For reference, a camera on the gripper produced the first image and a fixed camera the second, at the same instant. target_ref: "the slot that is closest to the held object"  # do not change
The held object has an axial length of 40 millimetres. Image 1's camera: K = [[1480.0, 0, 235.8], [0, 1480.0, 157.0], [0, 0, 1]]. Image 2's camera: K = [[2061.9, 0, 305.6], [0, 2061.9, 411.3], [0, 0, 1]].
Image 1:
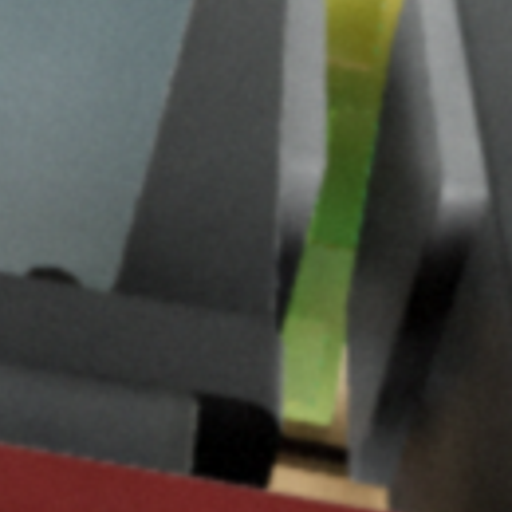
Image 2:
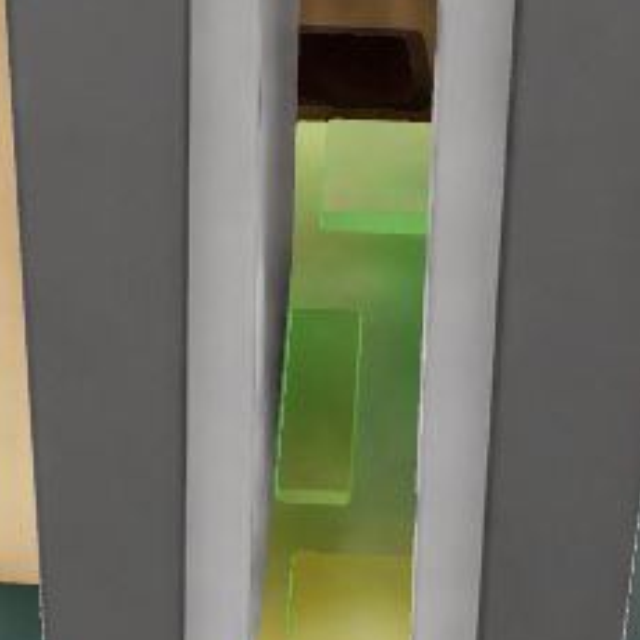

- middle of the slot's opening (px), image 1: (308, 449)
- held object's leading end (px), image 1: (280, 417)
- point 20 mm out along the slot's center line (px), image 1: (358, 215)
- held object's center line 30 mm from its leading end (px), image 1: (342, 73)
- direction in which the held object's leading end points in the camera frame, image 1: [-0.18, 0.98, -0.11]
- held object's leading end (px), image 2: (368, 120)
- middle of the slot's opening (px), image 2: (329, 67)
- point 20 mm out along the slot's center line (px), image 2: (303, 289)
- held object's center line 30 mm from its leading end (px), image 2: (339, 555)
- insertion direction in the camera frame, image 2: [0.07, -0.71, 0.70]
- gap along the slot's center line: 1.5 mm
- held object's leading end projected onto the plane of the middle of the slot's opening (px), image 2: (369, 105)
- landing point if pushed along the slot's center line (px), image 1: (277, 434)
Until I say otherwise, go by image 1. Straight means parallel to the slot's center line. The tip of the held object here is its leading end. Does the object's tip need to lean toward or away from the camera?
It needs to lean away from the camera.
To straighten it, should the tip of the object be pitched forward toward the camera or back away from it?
The tip should be pitched back away from the camera.
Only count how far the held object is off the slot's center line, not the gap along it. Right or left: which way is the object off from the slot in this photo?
It's off to the left.
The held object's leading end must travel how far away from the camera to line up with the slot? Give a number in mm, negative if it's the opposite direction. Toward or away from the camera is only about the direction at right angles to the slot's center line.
-2.3
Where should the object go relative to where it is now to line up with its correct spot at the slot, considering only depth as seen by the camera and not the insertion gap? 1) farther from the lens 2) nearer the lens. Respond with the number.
2
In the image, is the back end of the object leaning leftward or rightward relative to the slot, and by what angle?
Leftward, 2°
